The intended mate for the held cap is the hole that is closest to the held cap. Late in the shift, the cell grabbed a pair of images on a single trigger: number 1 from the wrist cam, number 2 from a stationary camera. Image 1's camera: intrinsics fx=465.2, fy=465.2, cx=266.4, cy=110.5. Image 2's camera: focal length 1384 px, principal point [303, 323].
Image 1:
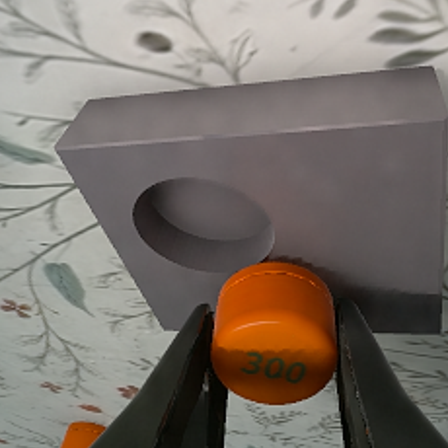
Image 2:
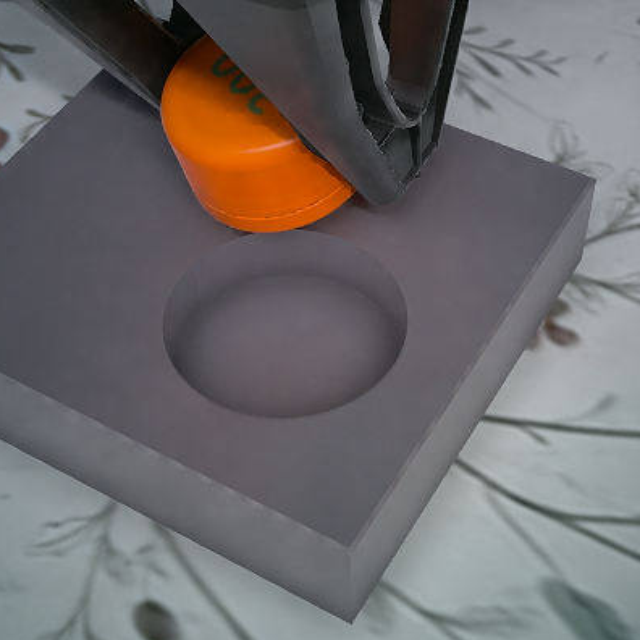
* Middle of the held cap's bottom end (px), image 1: [275, 306]
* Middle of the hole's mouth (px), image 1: [203, 229]
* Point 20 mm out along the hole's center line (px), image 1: [182, 302]
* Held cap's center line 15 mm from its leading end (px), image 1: [274, 356]
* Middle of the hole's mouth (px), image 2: [284, 318]
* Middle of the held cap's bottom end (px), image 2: [282, 154]
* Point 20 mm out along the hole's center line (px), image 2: [278, 225]
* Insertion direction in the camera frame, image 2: [0.03, 0.64, 0.77]
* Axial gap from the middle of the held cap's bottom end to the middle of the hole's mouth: 6.4 mm
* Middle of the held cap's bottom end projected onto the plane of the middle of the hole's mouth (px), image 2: [284, 183]
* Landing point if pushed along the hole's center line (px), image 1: [277, 284]

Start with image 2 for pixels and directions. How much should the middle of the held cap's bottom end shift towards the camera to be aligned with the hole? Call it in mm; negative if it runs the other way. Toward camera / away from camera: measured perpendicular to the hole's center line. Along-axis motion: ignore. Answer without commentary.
28.2

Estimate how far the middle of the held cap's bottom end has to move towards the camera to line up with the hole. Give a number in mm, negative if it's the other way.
28.2

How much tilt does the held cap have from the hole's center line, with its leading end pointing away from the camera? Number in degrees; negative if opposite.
6.3

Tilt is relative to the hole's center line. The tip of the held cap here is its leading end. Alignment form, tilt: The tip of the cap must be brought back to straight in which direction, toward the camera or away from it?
The tip must be brought back 6.3° toward the camera.

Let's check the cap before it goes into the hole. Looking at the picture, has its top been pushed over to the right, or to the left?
Left

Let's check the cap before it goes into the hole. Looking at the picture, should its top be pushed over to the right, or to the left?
Right
